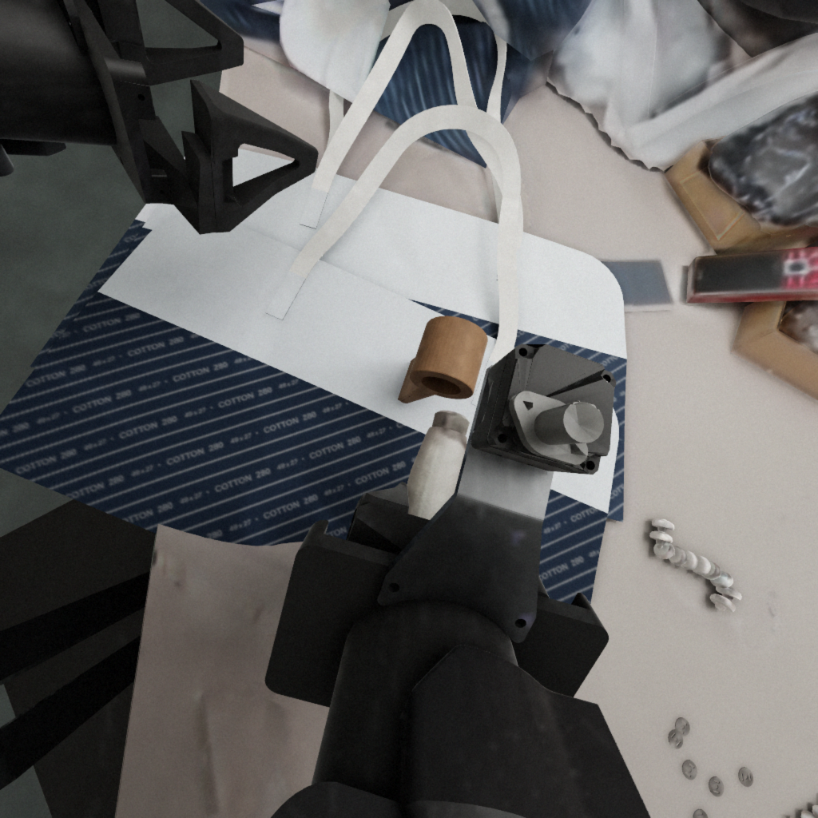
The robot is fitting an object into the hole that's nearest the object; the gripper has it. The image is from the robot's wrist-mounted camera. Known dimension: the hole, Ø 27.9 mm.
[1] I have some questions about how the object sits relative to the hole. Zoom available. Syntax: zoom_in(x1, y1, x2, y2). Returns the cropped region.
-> zoom_in(360, 330, 590, 560)
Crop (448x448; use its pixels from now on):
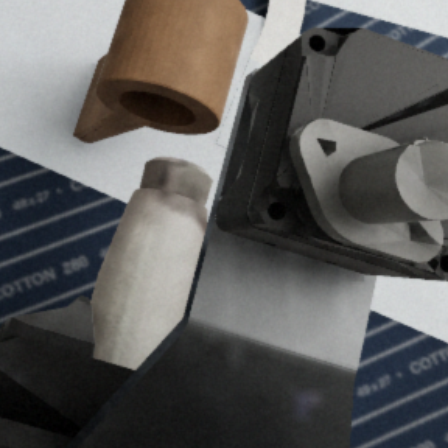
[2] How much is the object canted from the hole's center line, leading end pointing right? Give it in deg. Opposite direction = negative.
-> -1
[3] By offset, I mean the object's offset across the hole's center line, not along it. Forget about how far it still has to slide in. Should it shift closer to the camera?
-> No
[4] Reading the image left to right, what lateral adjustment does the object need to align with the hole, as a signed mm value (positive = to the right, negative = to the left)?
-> -13.1 mm
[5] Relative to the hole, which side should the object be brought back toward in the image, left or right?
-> Left
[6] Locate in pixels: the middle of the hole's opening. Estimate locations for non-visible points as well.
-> [156, 109]
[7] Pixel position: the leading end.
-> [180, 167]
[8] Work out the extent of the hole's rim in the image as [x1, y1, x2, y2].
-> [118, 91, 195, 125]
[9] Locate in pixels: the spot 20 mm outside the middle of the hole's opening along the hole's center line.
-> [140, 162]
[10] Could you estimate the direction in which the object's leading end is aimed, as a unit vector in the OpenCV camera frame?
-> [0.29, -0.92, 0.27]
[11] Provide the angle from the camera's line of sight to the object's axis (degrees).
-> 73
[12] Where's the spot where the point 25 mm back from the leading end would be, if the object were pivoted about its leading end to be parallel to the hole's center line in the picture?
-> [159, 240]
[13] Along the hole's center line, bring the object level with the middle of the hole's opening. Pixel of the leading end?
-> [195, 113]
